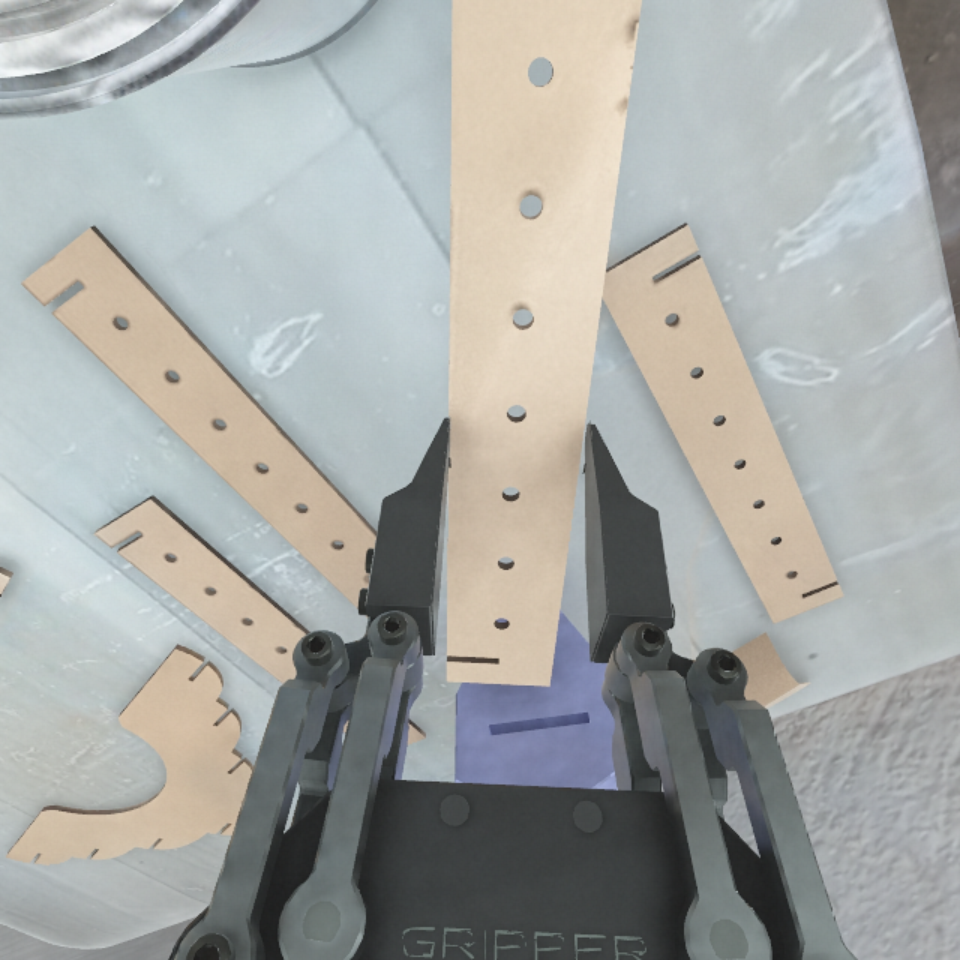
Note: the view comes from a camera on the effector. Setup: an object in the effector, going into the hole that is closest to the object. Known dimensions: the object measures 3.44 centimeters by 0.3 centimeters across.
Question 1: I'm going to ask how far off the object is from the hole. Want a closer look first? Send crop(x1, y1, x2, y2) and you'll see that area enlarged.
crop(180, 420, 640, 880)
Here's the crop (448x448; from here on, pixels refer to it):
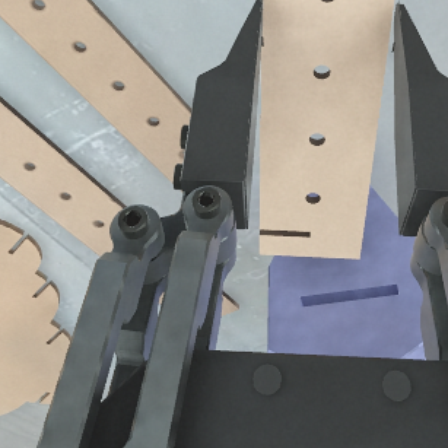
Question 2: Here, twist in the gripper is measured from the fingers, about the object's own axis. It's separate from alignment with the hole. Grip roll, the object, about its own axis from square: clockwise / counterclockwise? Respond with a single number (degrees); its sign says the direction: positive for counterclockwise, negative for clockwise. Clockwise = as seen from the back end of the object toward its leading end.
-0.2
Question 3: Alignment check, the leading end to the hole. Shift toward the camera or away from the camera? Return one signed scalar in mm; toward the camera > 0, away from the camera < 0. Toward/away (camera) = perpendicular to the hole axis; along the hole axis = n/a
2.4
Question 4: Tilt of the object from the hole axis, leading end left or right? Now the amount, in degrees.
left, 12.2°
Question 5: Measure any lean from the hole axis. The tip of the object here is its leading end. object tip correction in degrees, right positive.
12.2
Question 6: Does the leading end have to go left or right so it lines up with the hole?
right
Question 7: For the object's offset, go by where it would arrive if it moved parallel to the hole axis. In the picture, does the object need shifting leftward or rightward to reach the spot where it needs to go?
It needs shifting rightward.
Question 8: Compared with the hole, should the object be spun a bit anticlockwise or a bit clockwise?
anticlockwise
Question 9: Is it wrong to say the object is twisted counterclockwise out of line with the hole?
Yes
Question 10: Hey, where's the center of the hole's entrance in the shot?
[348, 295]
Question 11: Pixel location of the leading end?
[309, 253]
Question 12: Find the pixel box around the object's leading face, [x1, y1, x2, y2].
[259, 247, 359, 259]
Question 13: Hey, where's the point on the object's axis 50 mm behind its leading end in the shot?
[317, 141]
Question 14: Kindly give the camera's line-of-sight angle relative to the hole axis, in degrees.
34.7°
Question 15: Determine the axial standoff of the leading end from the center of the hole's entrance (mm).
25.0 mm
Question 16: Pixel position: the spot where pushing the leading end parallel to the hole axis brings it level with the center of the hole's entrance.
[320, 296]
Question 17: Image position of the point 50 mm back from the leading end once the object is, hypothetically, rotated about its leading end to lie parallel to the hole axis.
[282, 148]
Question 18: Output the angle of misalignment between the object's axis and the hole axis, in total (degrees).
12.2°
